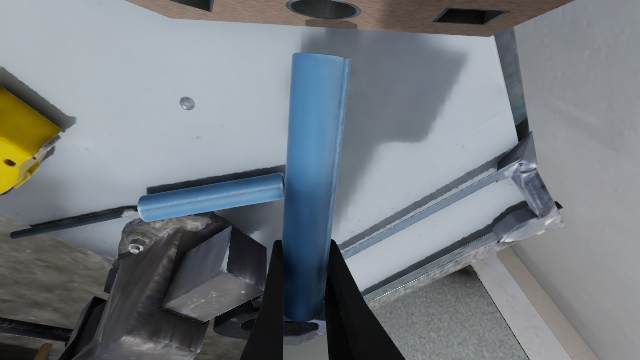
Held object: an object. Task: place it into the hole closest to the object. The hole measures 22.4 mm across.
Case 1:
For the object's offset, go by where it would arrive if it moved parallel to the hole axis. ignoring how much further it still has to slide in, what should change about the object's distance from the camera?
make it closer

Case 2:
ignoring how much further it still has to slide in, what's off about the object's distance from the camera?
it's too far

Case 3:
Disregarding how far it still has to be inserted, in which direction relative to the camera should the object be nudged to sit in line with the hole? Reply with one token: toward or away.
toward
